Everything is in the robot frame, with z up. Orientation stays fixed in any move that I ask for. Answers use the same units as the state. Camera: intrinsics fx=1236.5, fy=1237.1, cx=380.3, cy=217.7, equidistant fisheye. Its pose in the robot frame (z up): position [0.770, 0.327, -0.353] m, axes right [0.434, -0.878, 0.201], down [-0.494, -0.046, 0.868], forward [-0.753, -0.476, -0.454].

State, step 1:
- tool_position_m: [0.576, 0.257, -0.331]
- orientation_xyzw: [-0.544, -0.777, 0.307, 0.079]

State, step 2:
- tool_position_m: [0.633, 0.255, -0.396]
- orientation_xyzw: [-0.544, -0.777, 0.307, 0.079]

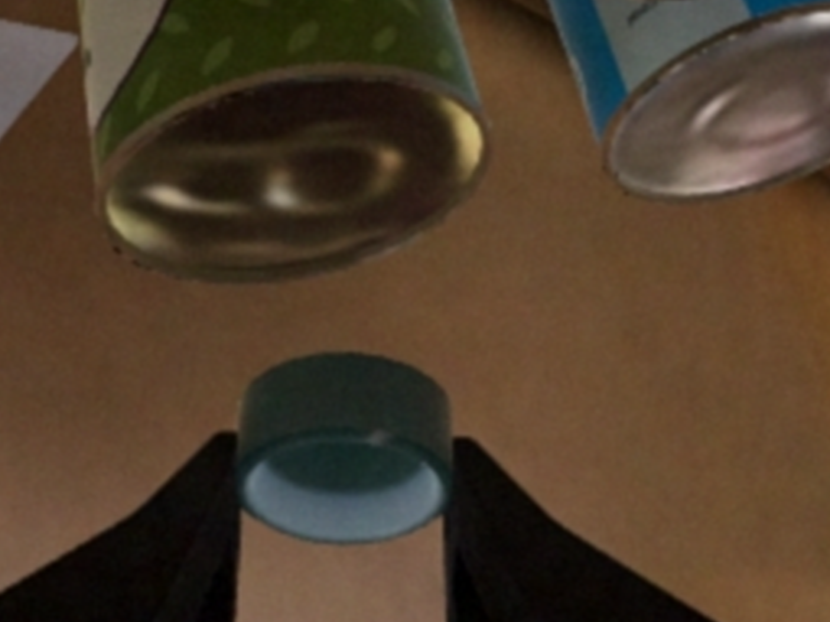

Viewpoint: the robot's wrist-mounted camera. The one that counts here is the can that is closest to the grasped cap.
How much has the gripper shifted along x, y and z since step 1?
[0.057, -0.002, -0.065]

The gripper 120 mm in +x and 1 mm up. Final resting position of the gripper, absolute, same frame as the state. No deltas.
[0.753, 0.255, -0.395]

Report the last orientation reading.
[-0.544, -0.777, 0.307, 0.079]

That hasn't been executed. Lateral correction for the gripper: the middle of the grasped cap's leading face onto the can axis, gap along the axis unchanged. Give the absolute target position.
[0.633, 0.255, -0.396]
